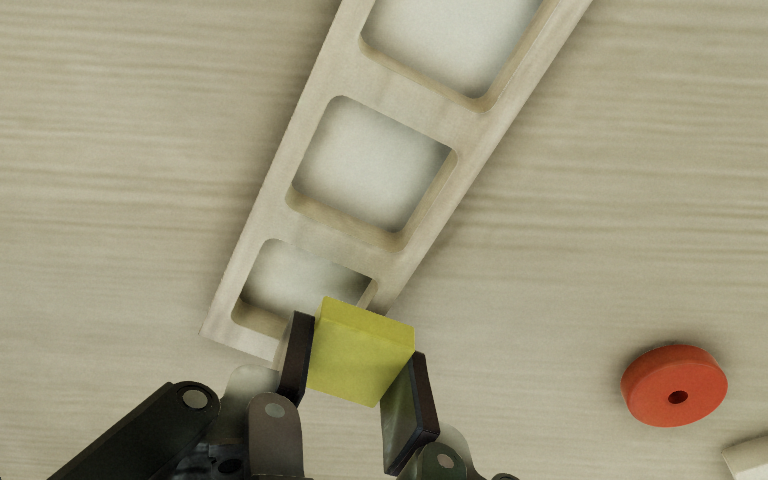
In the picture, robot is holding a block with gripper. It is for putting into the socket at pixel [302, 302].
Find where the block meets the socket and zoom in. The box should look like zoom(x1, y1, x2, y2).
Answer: zoom(70, 10, 540, 480)
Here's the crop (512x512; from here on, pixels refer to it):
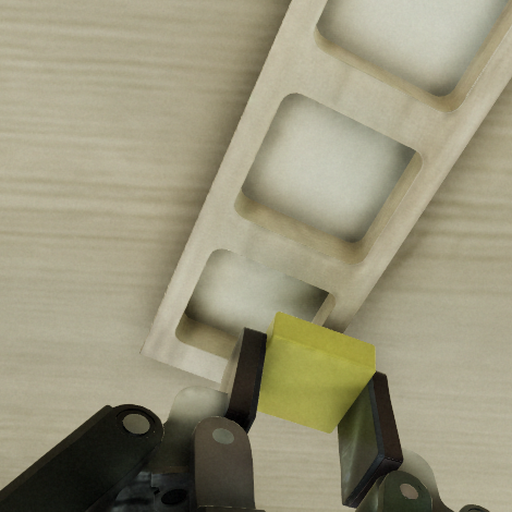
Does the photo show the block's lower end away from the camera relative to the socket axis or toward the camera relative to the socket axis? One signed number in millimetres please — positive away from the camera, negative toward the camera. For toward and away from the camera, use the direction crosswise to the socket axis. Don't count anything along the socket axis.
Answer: 7.5
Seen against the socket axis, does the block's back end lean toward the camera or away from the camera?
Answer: Away
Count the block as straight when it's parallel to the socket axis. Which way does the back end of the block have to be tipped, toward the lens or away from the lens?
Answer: Toward the lens
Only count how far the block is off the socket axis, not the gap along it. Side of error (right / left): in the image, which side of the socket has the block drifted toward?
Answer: Right
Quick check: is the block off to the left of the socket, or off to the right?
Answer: It's off to the right.
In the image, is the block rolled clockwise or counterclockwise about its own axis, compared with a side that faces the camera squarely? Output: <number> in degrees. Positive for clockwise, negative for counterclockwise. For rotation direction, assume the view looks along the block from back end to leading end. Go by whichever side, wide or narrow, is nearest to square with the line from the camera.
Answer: 18
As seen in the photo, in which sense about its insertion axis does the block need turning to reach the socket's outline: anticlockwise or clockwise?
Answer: clockwise
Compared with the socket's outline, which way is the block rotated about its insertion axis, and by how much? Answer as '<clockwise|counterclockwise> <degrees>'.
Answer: counterclockwise 2
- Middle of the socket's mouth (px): [253, 318]
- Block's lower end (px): [306, 361]
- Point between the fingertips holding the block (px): [304, 368]
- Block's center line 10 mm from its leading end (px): [304, 386]
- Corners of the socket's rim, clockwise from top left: [214, 244], [340, 297], [287, 381], [171, 338]
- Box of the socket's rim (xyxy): [171, 244, 340, 381]
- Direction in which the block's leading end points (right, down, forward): [0.03, -0.58, 0.81]
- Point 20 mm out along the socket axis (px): [243, 363]
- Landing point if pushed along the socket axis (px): [308, 344]
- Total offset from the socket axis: 19.5 mm
